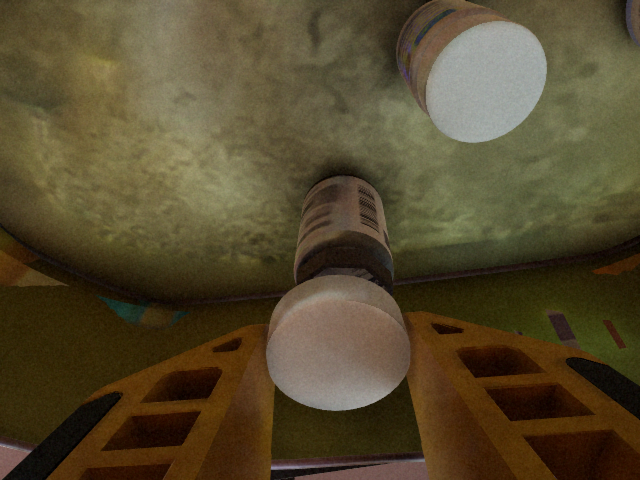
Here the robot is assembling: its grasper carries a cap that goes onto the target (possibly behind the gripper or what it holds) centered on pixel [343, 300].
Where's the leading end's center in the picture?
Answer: [336, 330]
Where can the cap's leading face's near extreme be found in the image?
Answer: [335, 273]
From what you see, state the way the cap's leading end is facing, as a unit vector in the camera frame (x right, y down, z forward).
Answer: [-0.01, -0.46, 0.89]
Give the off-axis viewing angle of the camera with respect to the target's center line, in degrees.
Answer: 44 degrees
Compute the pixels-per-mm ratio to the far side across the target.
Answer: 2.7
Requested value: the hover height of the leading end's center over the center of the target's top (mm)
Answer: 11.4 mm
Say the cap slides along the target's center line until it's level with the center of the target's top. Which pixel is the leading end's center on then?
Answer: [336, 298]
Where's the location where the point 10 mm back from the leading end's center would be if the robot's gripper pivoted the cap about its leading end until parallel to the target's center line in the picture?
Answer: [336, 363]
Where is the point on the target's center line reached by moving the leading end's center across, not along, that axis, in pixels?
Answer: [344, 332]
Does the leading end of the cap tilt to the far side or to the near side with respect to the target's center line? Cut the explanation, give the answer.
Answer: far side
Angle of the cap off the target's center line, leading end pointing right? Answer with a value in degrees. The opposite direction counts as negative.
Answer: -3
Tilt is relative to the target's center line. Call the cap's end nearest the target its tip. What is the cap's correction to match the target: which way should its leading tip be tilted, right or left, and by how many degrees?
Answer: Right, 3 degrees
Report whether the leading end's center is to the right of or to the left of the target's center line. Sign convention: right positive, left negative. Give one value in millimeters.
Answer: -2.0
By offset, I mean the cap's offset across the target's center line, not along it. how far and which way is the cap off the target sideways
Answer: 2.0 mm left
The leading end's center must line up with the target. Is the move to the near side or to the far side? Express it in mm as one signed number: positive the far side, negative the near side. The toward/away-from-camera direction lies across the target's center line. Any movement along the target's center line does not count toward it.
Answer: 0.8
